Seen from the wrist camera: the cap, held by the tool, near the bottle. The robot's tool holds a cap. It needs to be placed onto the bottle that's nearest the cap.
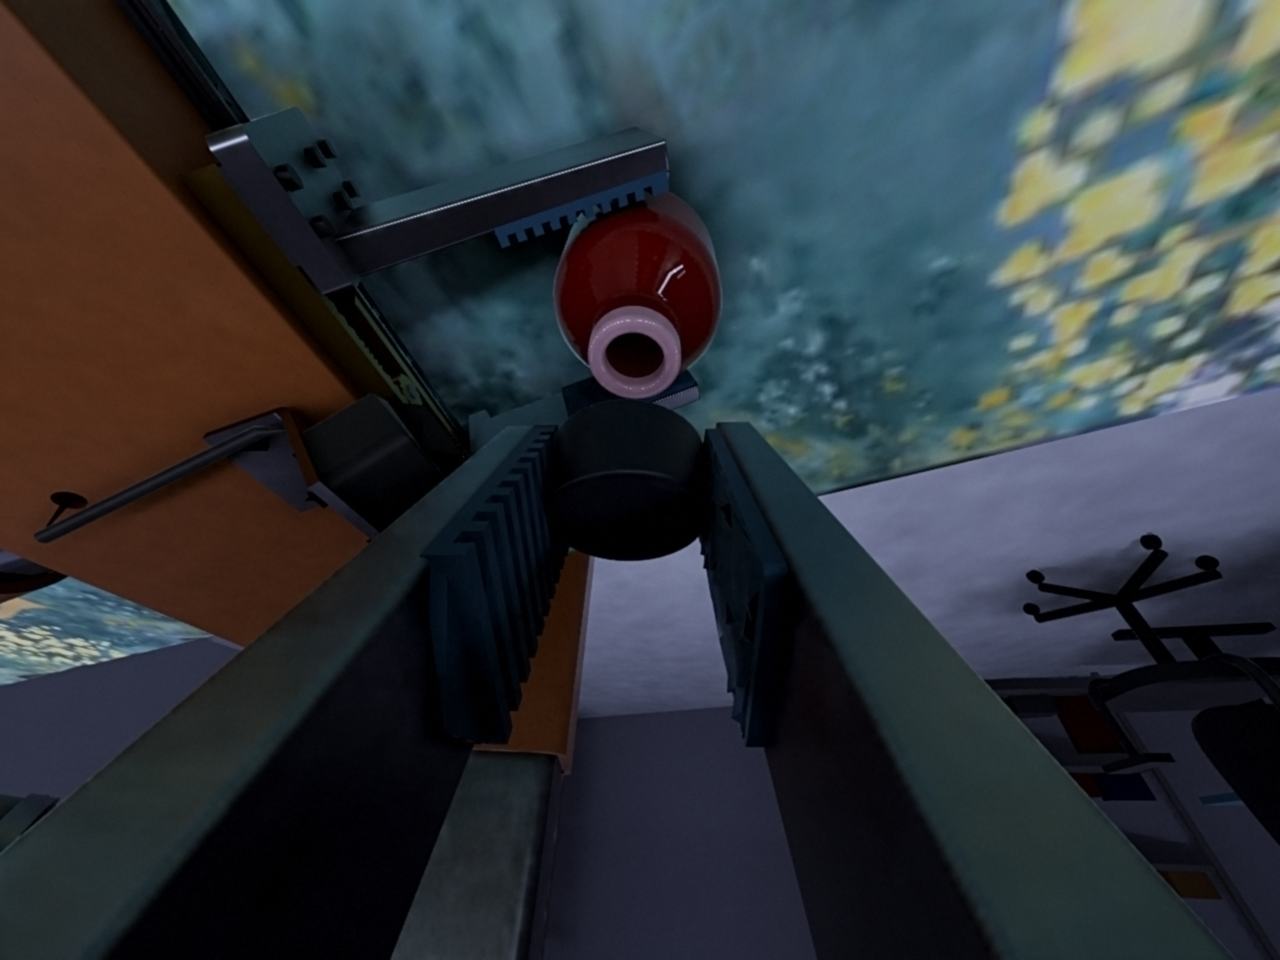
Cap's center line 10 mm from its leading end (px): (626, 503)
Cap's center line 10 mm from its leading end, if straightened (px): (625, 502)
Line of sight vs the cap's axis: 48 degrees
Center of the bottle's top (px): (633, 362)
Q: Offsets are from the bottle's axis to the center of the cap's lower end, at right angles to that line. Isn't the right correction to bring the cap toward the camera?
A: No
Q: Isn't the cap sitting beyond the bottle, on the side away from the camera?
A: No
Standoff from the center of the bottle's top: 0.034 m
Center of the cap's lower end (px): (628, 456)
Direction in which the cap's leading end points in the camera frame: [0.01, -0.78, 0.63]
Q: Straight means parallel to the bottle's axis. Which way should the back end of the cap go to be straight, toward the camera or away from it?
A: Toward the camera, by 2°.
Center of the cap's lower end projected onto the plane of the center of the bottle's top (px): (635, 347)
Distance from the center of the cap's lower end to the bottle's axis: 0.004 m
